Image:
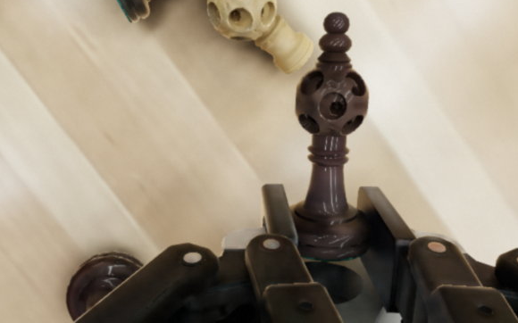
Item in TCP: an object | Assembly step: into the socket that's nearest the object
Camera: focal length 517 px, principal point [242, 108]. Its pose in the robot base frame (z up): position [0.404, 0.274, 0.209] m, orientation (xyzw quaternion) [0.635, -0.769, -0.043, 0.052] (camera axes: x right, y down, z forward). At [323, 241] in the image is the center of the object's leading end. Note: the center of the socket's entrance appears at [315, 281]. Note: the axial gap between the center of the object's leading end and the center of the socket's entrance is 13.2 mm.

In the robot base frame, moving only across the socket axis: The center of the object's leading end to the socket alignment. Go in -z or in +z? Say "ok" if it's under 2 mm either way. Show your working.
Move right ≈ -2.9 mm, along [-0.15, -0.98, 0.16]
Move away from the camera ≈ 0.4 mm, along [-0.02, -0.16, -0.99]
z: -2.9 × 0.16 + 0.4 × -0.99 = -0.9 mm
Final answer: ok
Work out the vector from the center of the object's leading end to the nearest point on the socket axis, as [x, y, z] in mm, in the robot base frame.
[0.4, 2.8, -0.8]
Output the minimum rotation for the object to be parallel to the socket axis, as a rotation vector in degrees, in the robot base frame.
[0, 2, 3]
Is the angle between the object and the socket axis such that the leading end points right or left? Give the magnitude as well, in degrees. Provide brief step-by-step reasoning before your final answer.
Leading end at [323, 241]
50 mm back along its center line: [330, 78]
If it were straight, that would be at [320, 78]
The difference has a component of 9.7 px right
At about 3.48 px/mm, that's 9.7 / 3.48 = 2.8 mm
Its back end leans asin(2.8 / 50) = 3° that way, so its leading end points left
Final answer: 3 degrees left
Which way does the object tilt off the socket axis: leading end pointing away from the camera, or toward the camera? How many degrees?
1 degree away
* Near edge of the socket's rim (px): [315, 306]
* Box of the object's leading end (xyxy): [277, 224, 371, 262]
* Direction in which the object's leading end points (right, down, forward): [-0.01, 0.99, 0.17]
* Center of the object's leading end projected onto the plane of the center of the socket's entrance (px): [324, 282]
